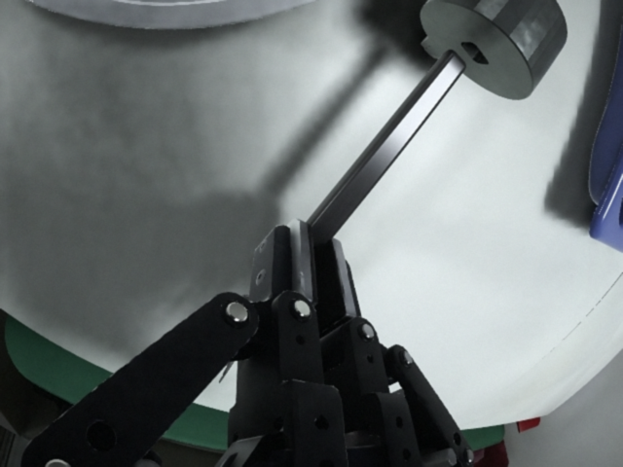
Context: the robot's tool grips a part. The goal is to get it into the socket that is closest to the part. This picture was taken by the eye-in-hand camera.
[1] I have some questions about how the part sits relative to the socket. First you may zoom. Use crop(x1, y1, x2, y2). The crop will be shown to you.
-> crop(400, 0, 530, 130)
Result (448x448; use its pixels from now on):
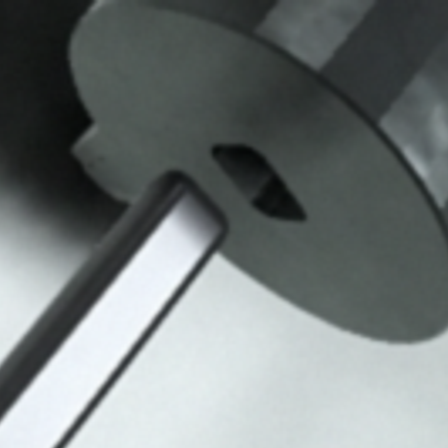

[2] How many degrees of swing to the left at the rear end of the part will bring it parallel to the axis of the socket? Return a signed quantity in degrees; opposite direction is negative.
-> 1

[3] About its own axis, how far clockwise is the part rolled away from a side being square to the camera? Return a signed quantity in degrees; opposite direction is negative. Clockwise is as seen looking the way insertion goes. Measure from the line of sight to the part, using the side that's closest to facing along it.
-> 22

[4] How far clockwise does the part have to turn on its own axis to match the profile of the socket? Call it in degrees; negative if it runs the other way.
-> 6

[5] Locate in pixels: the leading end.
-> (201, 193)

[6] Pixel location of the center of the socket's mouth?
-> (258, 182)

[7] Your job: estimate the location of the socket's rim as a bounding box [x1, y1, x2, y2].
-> [211, 144, 306, 221]

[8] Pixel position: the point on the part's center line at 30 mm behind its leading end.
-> (41, 392)

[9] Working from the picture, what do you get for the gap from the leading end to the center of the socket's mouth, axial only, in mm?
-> 6.4 mm

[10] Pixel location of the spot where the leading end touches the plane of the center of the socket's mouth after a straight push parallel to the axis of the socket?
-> (232, 156)
